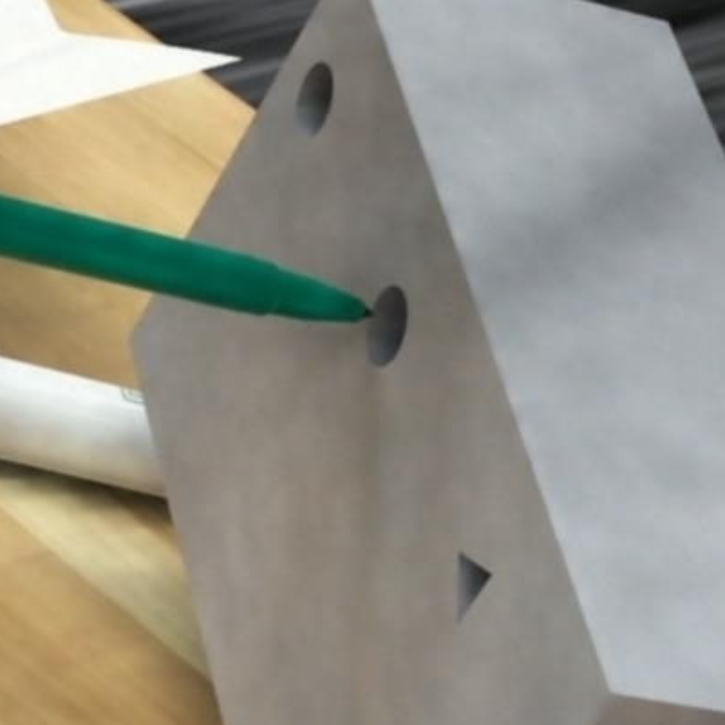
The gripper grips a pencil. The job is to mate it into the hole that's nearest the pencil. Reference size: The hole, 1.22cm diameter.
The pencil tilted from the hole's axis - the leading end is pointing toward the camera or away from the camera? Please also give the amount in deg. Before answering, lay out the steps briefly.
If it were straight, the pencil would be seen about 63° from end-on
It's seen about 49° from end-on
Its rear end leans 63 - 49 = 14° toward the camera, so its leading end points away from the camera
Final answer: 14 degrees away

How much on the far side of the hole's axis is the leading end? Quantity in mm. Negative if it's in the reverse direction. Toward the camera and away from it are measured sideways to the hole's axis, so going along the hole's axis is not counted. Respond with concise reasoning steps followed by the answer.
Leading end at (373, 314), hole at (386, 326)
Gap along the axis ≈ 0.2 mm
Pushed straight in, it lands at (374, 314)
Its miss has a component of 14.7 px away from the camera
Scale that way ≈ 3.09 px/mm
Offset = 14.7 / 3.09 = 4.8 mm
Final answer: +4.8
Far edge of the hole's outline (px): (368, 322)
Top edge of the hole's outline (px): (395, 285)
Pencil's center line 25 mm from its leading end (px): (245, 284)
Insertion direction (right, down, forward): [0.88, 0.18, 0.43]
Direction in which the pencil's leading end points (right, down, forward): [0.75, 0.17, 0.64]
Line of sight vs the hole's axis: 63 degrees
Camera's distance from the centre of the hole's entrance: 55.3 cm
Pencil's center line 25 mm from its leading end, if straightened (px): (222, 283)
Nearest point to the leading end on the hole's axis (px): (385, 326)
